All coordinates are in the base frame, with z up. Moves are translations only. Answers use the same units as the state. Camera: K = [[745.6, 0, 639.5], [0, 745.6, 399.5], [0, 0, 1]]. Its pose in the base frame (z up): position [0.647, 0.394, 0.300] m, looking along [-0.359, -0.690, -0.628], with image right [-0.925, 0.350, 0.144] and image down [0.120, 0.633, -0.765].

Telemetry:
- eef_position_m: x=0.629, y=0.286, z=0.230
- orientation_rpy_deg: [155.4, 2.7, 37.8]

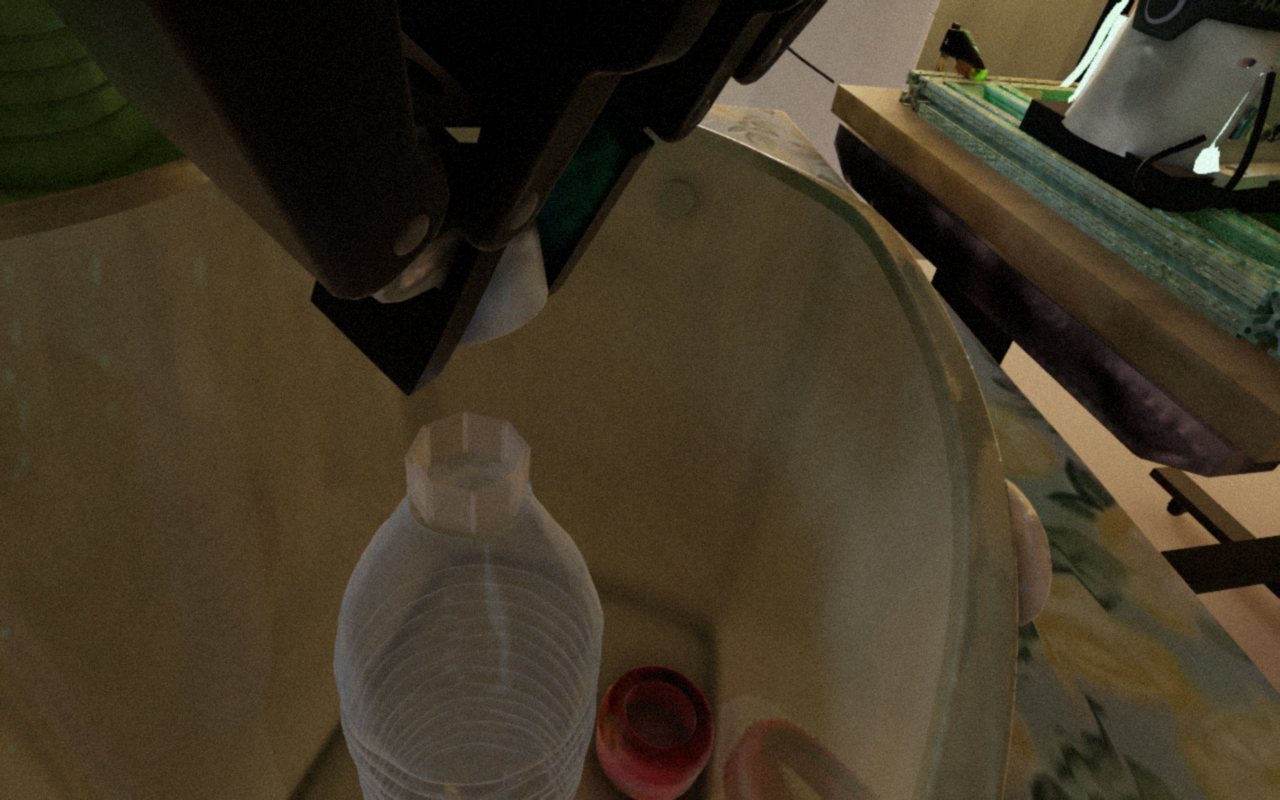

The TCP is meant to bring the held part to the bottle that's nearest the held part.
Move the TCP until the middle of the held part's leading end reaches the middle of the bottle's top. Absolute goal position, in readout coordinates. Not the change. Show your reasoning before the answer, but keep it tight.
Now at x=0.629, y=0.286, z=0.230
Move by x=0.000, y=0.003, z=-0.030
x: 0.629 + 0.000 = 0.629
y: 0.286 + 0.003 = 0.289
z: 0.230 - 0.030 = 0.200
Final answer: x=0.629, y=0.289, z=0.200
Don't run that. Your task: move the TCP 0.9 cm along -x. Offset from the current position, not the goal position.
x=-0.009, y=0.000, z=0.000
